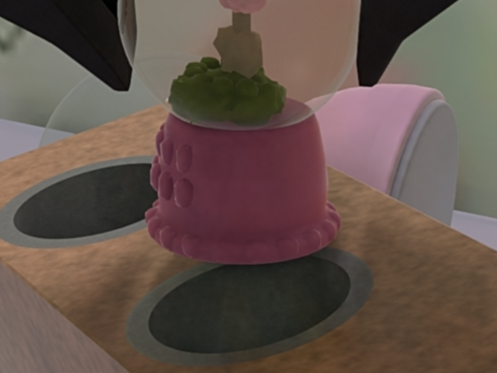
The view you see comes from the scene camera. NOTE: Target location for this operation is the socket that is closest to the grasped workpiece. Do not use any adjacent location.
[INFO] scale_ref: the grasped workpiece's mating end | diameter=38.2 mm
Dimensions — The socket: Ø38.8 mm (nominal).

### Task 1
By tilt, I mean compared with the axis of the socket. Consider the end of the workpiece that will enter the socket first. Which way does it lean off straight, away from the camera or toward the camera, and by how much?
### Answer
Toward the camera, 2.5°
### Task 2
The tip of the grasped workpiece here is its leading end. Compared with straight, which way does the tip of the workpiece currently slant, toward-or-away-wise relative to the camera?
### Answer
Toward the camera
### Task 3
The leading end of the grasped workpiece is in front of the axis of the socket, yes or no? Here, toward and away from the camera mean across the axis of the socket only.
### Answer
No
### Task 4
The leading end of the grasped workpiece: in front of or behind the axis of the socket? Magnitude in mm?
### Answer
16.3 mm behind
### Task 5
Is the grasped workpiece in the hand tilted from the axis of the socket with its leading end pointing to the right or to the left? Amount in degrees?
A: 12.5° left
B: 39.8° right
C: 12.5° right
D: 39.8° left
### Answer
A
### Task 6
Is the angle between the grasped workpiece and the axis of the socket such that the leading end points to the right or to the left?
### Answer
Left
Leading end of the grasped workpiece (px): (243, 232)
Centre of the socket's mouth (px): (249, 301)
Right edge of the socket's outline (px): (349, 277)
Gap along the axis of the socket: 7.1 mm
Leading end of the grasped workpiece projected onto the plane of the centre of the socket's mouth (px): (251, 264)
